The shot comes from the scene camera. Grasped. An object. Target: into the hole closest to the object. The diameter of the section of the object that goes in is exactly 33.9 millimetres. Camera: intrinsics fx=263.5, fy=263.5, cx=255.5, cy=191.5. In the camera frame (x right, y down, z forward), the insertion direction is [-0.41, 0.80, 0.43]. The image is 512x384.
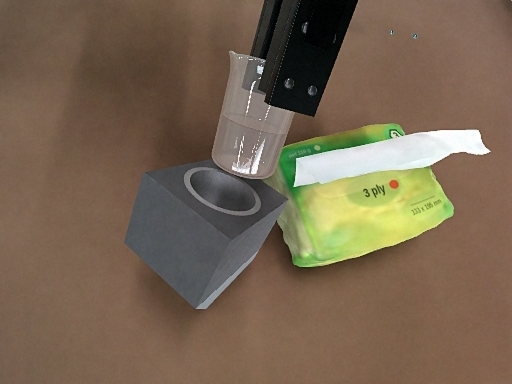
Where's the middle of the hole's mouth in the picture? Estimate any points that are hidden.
(224, 189)
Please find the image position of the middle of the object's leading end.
(242, 167)
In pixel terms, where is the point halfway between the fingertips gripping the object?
(276, 92)
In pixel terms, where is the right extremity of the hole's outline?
(255, 203)
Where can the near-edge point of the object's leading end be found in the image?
(237, 177)
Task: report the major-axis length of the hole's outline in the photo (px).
70
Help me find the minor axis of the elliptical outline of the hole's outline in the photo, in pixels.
33
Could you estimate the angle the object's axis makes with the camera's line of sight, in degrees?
70
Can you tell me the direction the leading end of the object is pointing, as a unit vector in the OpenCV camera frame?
[-0.28, 0.87, 0.41]
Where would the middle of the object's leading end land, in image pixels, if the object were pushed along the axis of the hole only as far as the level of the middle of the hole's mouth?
(230, 192)
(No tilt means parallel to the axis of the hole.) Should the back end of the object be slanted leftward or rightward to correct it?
It should be slanted rightward.
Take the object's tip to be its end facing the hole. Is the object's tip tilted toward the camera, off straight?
Yes.
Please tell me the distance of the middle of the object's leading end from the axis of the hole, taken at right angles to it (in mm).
4
